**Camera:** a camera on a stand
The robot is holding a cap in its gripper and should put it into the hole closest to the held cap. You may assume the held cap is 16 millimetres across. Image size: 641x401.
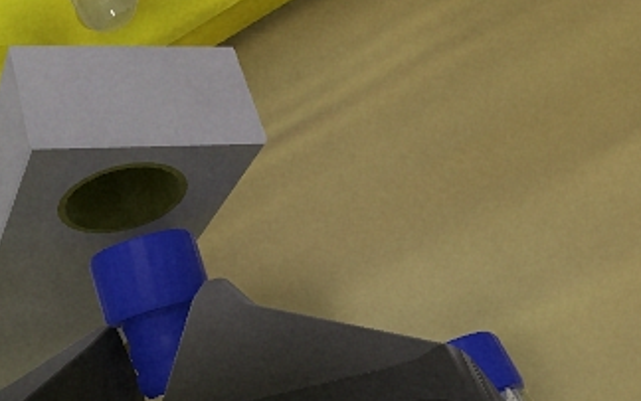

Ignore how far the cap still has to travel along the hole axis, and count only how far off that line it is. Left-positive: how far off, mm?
-1 mm
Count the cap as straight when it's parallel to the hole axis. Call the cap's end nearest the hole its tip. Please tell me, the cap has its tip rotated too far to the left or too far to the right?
Too far to the left.
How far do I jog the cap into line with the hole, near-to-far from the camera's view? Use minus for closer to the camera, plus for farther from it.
-6 mm
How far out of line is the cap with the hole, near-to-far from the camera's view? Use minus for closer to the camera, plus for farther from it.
+6 mm
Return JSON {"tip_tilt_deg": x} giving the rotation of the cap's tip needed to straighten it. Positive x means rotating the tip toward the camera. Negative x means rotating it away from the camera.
{"tip_tilt_deg": -16}
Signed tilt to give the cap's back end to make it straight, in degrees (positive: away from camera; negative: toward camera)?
-16°
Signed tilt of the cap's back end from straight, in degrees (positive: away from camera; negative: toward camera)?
+16°
